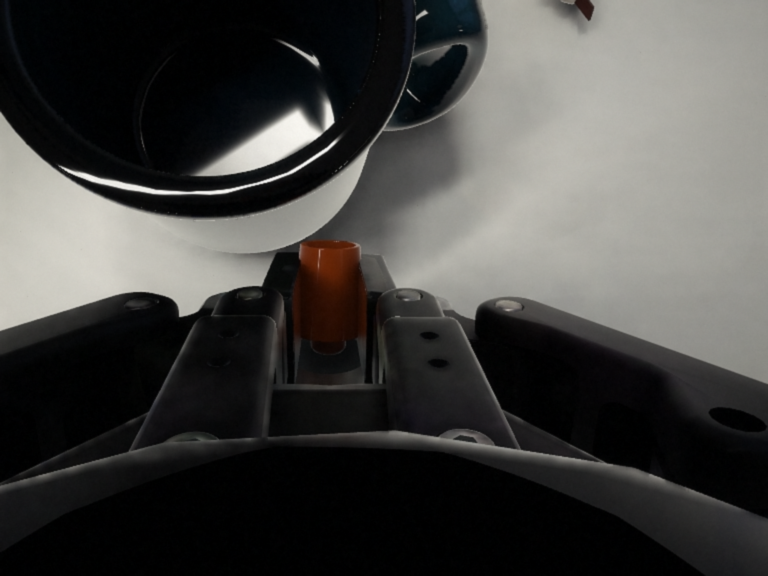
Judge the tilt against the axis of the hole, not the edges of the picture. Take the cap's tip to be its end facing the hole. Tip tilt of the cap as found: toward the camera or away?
As found, the tip is tilted 10° toward the camera.

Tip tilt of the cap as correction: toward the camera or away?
As correction, the tip should be tilted 10° away from the camera.

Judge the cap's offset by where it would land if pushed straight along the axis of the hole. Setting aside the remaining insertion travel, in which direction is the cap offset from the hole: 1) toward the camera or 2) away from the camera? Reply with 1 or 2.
1

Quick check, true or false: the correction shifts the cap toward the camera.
False

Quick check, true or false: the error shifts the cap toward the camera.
True
